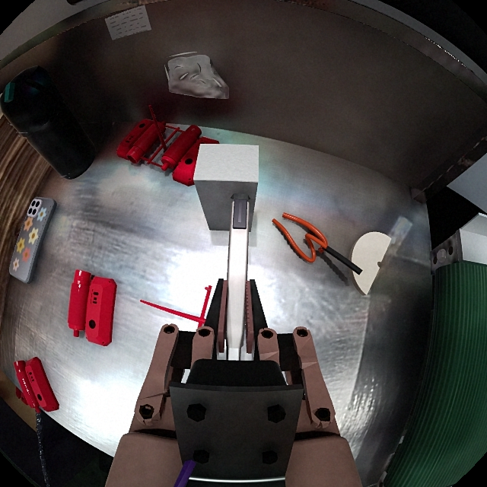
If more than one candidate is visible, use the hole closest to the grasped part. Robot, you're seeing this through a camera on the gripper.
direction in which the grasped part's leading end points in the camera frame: [0.04, -0.95, 0.31]
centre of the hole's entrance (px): [240, 196]
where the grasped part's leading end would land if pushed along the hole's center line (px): [240, 194]
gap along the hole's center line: 7 mm
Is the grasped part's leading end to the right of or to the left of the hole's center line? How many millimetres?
0 mm
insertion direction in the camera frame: [0.04, -0.95, 0.31]
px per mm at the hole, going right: 1.1
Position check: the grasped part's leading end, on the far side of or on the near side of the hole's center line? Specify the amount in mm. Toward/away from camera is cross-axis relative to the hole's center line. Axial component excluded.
near side, 4 mm
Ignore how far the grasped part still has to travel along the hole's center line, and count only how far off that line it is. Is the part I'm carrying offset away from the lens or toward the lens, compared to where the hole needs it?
It's offset toward the lens.
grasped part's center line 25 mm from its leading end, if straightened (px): [239, 226]
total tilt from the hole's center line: 0°
